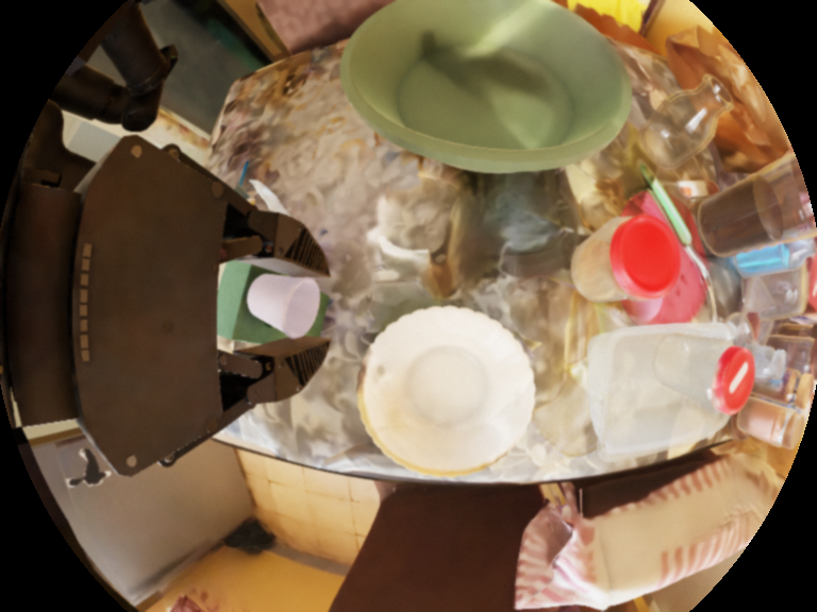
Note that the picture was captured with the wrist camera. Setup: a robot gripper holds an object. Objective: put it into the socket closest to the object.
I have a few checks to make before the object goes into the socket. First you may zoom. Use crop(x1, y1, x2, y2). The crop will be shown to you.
crop(180, 210, 330, 360)
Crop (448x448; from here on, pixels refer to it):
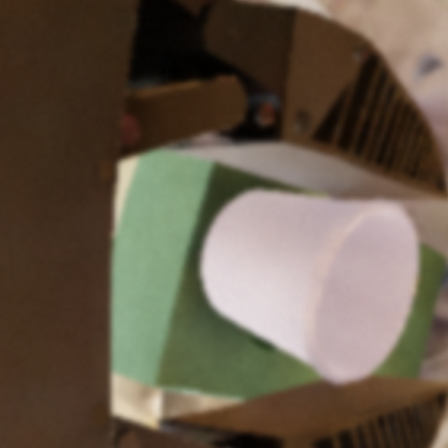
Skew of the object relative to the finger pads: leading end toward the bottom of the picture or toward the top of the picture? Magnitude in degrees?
14 degrees up
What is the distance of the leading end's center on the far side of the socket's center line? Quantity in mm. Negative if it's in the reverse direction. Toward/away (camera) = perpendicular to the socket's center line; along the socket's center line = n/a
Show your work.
Leading end at (242, 252), socket at (284, 279)
Gap along the axis ≈ 5.4 mm
Pushed straight in, it lands at (225, 248)
Its miss has a component of 63.3 px to the near side
Scale that way ≈ 2.45 px/mm
Offset = 63.3 / 2.45 = 25.8 mm
Answer: -25.8
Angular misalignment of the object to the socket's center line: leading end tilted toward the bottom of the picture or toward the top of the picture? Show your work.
Leading end at (242, 252)
30 mm back along its center line: (341, 285)
If it were straight, that would be at (343, 274)
The difference has a component of 11.5 px toward the bottom of the picture
At about 4.64 px/mm, that's 11.5 / 4.64 = 2.5 mm
Its rear end leans asin(2.5 / 30) = 5° that way, so its leading end points toward the top of the picture
Answer: up
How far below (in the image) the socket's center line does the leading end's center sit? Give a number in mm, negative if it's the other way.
-4.3
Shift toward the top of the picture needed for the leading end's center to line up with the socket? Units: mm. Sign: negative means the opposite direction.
-4.3
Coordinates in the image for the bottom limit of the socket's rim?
(270, 350)
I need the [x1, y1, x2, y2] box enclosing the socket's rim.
[237, 208, 325, 350]
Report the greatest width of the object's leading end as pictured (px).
127
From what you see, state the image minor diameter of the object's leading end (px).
78
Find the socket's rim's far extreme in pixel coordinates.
(322, 287)
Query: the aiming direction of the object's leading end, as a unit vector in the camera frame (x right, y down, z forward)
[-0.95, -0.26, 0.19]
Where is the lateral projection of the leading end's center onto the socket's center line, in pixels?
(299, 283)
